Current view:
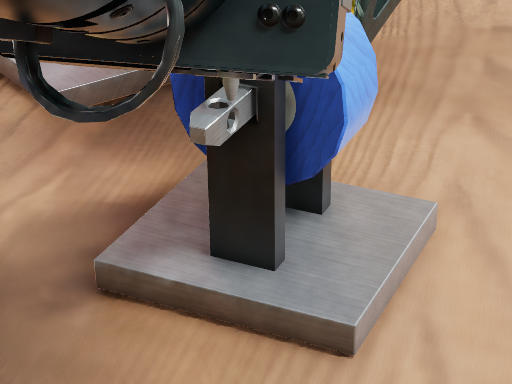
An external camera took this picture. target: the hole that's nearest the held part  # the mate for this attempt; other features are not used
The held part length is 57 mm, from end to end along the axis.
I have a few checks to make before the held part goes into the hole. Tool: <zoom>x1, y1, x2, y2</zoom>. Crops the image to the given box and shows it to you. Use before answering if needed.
<zoom>180, 50, 280, 150</zoom>
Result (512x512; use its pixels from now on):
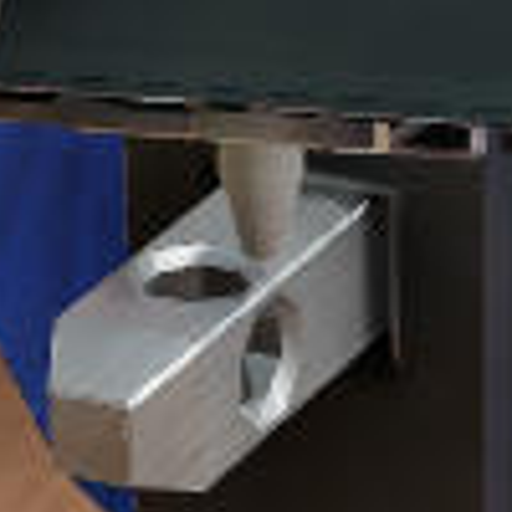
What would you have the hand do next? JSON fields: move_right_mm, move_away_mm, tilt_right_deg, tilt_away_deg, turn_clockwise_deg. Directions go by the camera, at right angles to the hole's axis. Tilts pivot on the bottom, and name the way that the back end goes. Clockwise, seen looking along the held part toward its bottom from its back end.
{"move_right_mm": -4.3, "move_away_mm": 5.3, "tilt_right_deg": -1, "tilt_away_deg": -5, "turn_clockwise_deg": 0}
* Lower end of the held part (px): (261, 256)
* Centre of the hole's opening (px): (197, 273)
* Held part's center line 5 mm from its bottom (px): (261, 184)
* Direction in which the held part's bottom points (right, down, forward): [-0.01, 0.92, 0.39]
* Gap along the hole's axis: 3.4 mm
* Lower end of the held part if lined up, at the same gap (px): (195, 226)
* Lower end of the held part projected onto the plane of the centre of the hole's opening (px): (262, 303)
